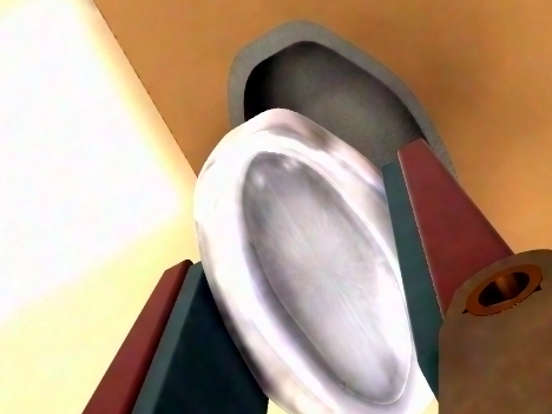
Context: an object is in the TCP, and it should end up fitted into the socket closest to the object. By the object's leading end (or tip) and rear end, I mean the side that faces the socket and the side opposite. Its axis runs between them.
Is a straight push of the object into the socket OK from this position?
No. Move the object 3.6 mm right and 5.5 mm to the near side. Then guide it straight in.
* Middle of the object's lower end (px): [326, 253]
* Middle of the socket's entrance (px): [347, 172]
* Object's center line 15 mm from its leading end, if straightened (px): [325, 296]
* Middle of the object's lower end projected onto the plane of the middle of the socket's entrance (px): [327, 204]
